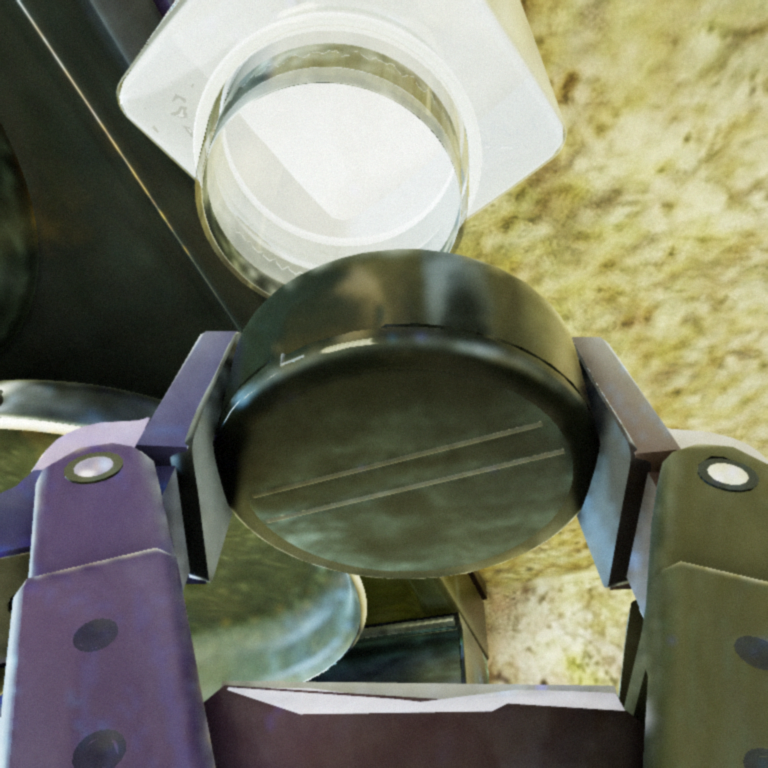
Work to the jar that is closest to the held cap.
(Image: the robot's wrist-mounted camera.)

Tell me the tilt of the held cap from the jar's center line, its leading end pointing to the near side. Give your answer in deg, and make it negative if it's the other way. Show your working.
If it were straight, the held cap would be seen about 46° from end-on
It's seen about 46° from end-on
Its tail end leans 46 - 46 = 0°
Final answer: 0
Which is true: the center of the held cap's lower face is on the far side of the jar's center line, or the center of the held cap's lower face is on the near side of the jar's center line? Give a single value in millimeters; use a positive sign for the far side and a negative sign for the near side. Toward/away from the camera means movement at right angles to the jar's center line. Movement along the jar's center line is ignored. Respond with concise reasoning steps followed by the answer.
Leading end at (404, 388), jar at (332, 212)
Gap along the axis ≈ 30.4 mm
Pushed straight on, it lands at (404, 275)
Its miss has a component of 58.2 px to the far side
Scale that way ≈ 4.55 px/mm
Offset = 58.2 / 4.55 = 12.8 mm
Final answer: 12.8
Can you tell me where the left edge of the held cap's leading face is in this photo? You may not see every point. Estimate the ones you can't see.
(234, 379)
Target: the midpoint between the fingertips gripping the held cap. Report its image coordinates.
(402, 378)
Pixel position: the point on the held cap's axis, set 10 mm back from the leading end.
(404, 435)
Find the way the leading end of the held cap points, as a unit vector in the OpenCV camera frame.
[0.01, -0.71, 0.70]
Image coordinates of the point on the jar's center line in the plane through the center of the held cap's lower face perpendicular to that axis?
(317, 322)
